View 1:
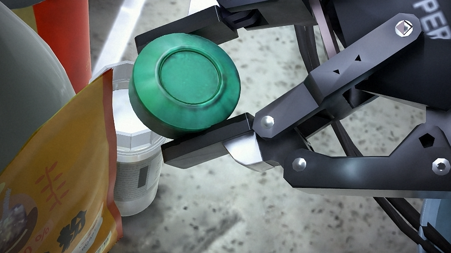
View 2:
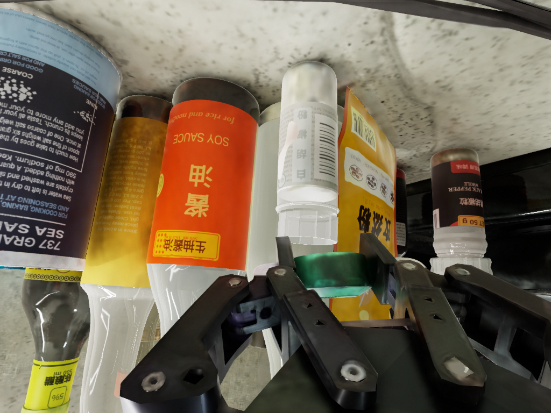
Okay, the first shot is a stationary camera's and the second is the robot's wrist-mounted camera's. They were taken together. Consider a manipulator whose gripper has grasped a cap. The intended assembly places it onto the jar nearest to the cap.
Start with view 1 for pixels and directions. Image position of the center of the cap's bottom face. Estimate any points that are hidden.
[179, 94]
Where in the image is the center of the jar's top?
[128, 96]
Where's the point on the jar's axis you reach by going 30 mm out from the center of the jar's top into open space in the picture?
[130, 58]
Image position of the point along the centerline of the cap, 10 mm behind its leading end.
[184, 84]
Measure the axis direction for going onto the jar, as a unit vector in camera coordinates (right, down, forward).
[-0.15, 0.44, 0.89]
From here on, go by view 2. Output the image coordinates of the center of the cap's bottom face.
[326, 258]
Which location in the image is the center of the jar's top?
[306, 241]
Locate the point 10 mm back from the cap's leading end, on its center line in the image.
[327, 278]
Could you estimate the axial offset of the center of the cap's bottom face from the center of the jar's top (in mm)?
11.1 mm
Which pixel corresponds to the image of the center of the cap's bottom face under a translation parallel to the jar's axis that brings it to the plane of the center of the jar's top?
[326, 238]
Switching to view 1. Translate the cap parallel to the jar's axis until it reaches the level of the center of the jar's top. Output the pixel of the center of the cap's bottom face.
[176, 107]
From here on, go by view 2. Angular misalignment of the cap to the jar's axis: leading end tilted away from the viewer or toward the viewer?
Away
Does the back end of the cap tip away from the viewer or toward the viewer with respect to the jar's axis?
Toward
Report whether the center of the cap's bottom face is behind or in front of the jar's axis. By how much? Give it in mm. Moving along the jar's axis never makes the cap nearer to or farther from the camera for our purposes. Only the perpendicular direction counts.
In front, 16.9 mm
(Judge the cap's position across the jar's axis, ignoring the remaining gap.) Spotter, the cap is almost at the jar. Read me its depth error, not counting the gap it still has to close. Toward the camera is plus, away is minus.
+16.9 mm
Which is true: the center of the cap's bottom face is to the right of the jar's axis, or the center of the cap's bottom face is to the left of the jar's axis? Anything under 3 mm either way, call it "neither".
Right
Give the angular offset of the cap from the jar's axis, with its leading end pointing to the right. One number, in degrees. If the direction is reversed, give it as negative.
-6.7
